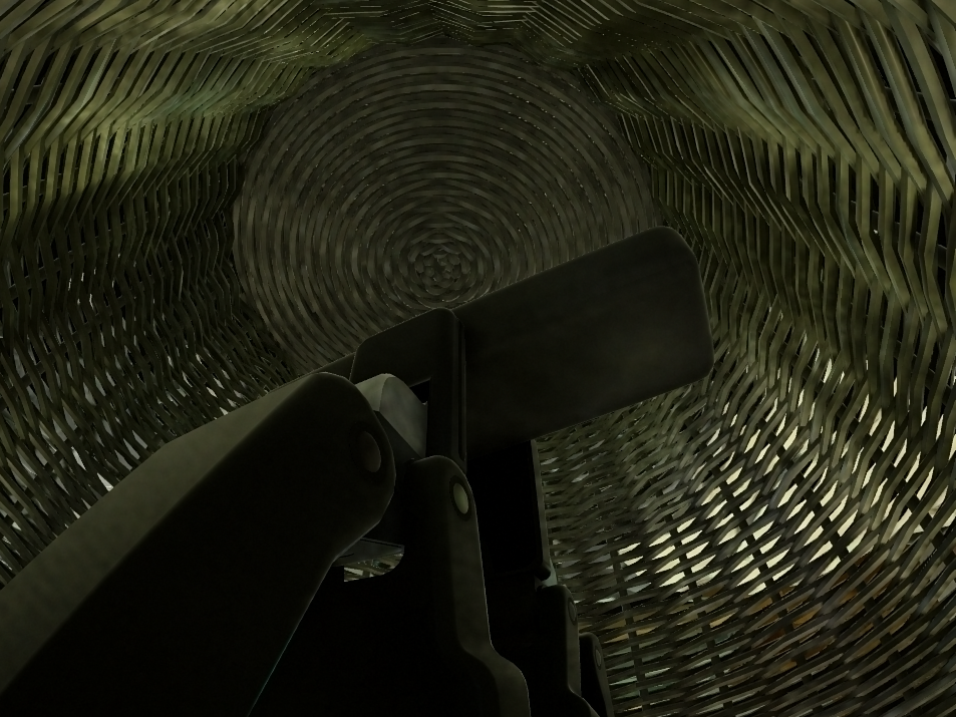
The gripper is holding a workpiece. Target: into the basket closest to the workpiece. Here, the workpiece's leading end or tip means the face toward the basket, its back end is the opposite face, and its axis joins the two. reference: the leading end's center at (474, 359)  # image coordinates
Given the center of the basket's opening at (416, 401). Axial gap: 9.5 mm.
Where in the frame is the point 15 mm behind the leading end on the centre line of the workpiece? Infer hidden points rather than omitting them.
(477, 409)

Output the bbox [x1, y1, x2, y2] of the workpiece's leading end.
[265, 217, 692, 457]

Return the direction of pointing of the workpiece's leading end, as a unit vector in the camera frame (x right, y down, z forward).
[-0.01, -0.73, 0.69]

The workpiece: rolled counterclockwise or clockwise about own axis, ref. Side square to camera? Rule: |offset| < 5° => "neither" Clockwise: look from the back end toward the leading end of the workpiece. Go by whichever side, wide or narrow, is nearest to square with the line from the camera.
counterclockwise

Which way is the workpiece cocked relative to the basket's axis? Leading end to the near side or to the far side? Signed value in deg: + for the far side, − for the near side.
-6

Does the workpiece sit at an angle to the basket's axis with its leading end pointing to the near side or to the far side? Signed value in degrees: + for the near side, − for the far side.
6

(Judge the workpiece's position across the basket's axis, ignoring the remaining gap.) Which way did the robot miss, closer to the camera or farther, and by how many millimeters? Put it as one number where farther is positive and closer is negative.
-22.8 mm

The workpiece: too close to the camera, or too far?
Too close
